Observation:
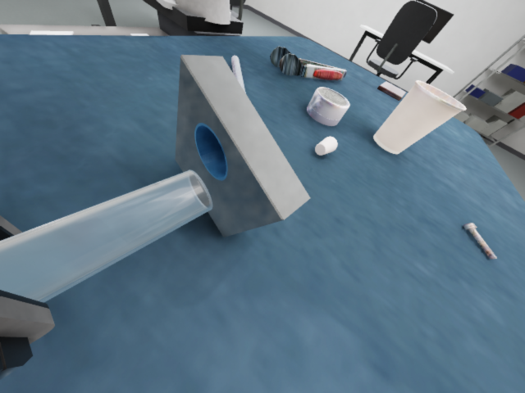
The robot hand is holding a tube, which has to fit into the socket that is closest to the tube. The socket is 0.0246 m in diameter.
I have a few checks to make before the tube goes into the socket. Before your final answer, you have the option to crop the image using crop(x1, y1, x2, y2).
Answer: crop(0, 60, 320, 380)
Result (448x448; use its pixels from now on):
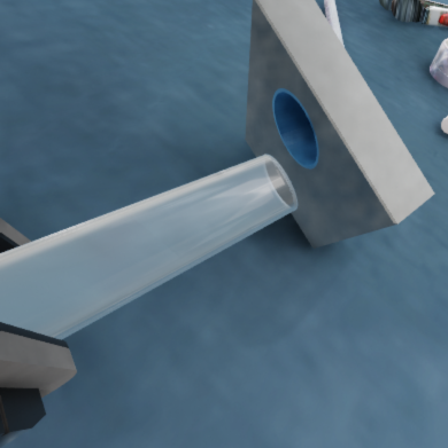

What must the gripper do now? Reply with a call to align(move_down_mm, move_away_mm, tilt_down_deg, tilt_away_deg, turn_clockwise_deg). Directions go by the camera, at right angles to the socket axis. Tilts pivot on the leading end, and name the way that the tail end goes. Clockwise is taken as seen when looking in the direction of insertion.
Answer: align(-13.8, -5.5, 0, 0, 0)
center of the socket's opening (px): [294, 131]
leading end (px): [280, 182]
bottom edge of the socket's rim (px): [310, 166]
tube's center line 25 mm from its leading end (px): [199, 220]
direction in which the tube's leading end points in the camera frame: [0.71, -0.45, 0.55]
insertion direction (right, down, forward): [0.71, -0.44, 0.55]

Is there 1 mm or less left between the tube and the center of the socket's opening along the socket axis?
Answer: no
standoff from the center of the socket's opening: 0.0099 m
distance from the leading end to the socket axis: 0.0148 m
